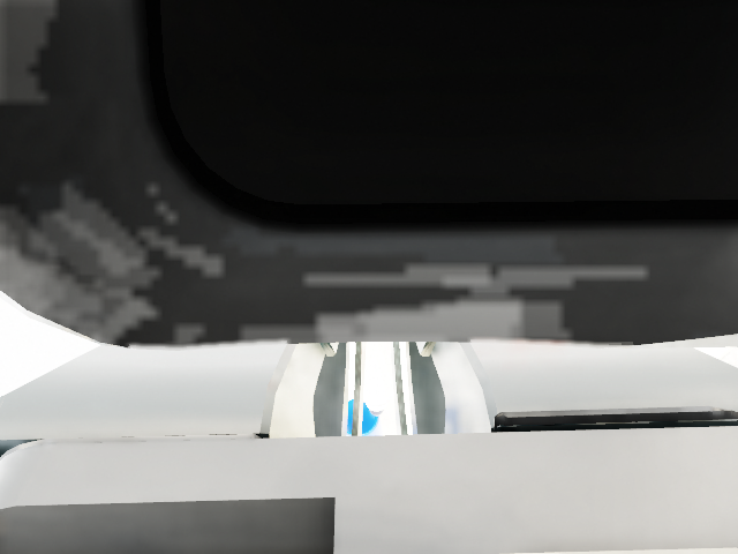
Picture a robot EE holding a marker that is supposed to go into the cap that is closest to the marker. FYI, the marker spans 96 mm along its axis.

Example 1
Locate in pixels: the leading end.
(376, 413)
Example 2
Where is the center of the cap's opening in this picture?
(358, 416)
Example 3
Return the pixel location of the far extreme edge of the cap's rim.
(355, 400)
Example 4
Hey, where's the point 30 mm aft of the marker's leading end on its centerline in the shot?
(375, 357)
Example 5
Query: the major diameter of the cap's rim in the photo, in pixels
36 px
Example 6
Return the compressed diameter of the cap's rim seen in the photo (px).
33 px
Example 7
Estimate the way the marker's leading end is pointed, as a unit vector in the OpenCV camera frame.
[0.02, 0.55, 0.84]
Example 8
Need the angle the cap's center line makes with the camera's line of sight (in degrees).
22 degrees
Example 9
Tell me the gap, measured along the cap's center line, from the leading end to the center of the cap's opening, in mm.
2 mm
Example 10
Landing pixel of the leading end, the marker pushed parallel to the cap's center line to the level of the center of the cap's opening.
(377, 416)
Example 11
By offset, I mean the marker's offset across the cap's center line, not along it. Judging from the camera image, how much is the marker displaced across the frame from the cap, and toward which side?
5 mm toward the right
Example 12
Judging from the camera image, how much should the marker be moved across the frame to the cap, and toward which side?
5 mm toward the left
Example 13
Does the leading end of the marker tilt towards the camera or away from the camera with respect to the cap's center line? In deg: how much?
0 degrees
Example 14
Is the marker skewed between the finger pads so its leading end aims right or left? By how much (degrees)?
0 degrees
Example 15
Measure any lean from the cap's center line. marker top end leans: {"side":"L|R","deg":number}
{"side":"R","deg":3}
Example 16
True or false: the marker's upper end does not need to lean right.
true
